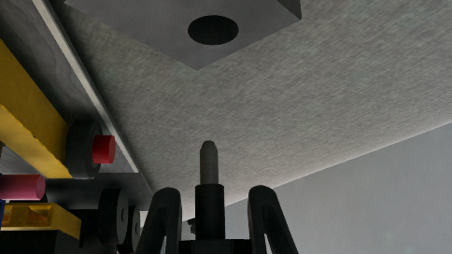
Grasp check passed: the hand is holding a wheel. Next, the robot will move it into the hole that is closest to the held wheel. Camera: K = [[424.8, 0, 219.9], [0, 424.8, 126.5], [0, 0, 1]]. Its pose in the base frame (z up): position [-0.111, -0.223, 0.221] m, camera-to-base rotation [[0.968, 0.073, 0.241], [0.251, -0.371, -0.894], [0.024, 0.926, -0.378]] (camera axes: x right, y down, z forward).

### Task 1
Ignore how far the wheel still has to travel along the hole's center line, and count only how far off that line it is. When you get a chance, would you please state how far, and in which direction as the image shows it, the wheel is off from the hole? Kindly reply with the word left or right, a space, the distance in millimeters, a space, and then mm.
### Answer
left 2 mm
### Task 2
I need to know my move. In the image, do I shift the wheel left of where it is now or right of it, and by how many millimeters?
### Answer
Right of it, 2 mm
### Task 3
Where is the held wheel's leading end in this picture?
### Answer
(208, 141)
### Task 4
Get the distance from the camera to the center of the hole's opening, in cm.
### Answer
10.9 cm
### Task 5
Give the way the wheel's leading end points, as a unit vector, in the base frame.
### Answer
[-0.03, 0.10, -1.00]
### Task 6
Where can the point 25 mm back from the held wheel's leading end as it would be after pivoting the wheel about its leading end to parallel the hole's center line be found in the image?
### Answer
(210, 245)
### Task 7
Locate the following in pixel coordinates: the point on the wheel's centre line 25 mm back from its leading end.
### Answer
(210, 246)
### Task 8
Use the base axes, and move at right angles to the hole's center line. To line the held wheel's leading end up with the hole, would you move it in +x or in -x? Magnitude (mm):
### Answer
-x, 1 mm
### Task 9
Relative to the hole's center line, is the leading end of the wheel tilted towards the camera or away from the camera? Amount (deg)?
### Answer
Towards, 5.7°
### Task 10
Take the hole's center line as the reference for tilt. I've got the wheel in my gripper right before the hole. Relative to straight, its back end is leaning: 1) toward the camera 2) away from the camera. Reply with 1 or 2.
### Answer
2
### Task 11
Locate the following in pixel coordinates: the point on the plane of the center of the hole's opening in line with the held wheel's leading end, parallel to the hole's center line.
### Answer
(207, 50)
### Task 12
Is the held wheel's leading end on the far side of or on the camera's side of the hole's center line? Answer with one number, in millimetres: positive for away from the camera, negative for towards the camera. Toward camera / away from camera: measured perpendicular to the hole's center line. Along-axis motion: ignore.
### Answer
+9
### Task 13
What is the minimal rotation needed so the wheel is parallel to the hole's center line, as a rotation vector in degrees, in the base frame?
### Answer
[-5, -1, 0]
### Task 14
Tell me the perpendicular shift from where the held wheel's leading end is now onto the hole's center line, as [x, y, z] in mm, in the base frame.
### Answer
[-0.6, 9.2, 0.0]
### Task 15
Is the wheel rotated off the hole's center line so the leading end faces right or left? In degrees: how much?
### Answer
Left, 0.1°
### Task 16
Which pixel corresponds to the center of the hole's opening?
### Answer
(213, 31)
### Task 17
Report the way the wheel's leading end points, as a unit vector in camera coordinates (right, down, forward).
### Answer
[-0.03, -0.96, 0.28]
